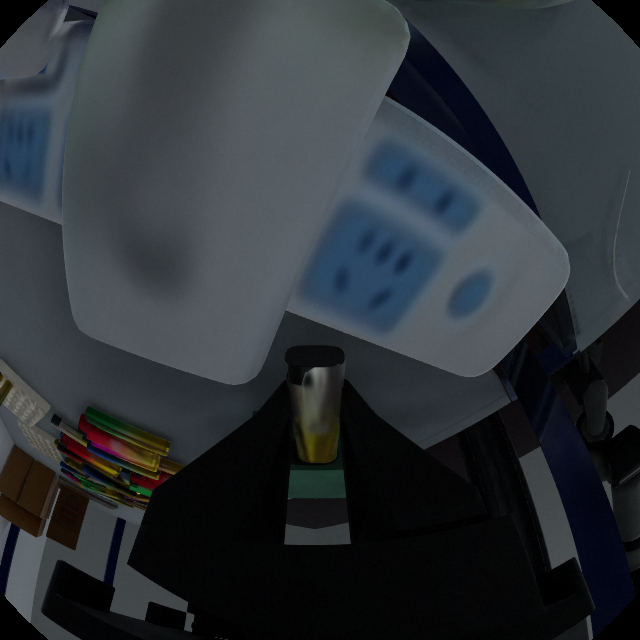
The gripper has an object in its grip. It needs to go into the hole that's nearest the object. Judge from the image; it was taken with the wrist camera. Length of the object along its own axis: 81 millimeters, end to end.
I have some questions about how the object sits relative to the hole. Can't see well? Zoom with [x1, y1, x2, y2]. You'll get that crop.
[240, 360, 400, 520]
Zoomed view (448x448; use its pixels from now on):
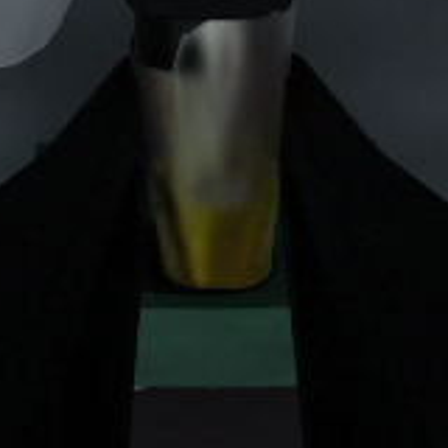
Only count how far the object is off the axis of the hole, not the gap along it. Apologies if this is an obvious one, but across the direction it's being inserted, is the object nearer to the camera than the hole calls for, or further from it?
nearer
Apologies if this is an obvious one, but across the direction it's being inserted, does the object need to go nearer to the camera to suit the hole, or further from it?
further
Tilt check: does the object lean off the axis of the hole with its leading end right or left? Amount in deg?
1 degree left
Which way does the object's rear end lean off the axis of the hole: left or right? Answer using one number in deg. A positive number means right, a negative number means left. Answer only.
1
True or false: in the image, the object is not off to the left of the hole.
True
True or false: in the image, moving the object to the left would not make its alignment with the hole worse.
True
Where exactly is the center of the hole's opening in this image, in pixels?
(198,256)
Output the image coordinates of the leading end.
(217,267)
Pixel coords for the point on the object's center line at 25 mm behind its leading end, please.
(215,209)
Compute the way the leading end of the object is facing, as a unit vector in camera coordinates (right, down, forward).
[0.01, 0.78, 0.62]
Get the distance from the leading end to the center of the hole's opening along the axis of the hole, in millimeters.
2
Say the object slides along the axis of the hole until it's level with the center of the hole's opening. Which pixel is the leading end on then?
(217,272)
